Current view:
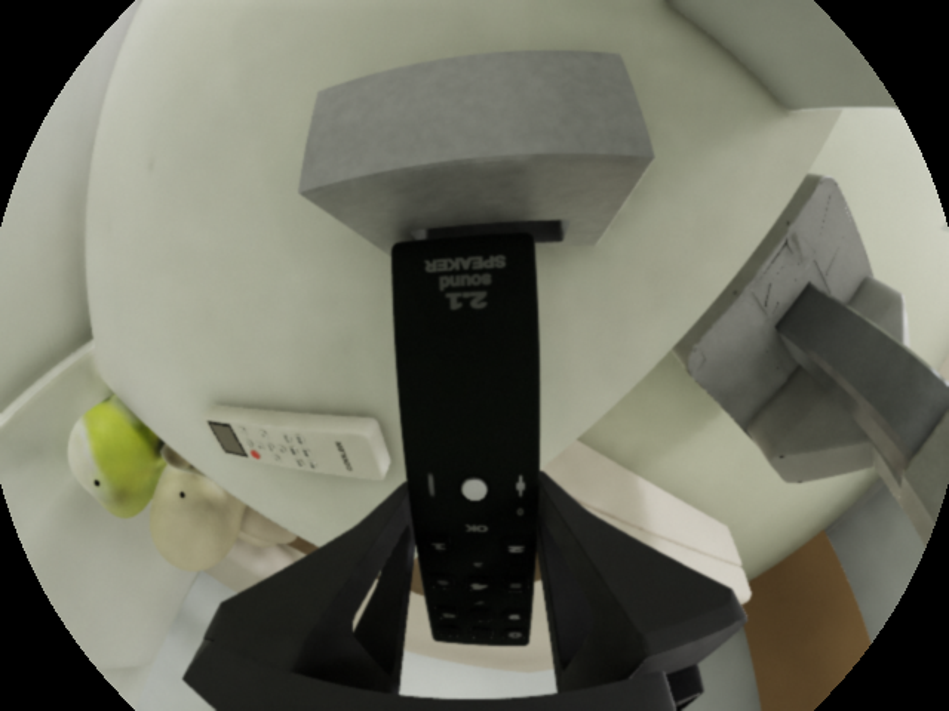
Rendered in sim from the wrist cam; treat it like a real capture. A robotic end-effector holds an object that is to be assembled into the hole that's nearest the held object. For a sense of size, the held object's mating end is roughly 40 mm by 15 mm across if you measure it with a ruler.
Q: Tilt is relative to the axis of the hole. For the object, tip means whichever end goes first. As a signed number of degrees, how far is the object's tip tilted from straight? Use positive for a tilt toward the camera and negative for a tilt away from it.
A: +5°
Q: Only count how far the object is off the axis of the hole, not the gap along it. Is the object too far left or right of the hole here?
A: left
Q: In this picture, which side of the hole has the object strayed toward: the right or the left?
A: It has strayed toward the left.
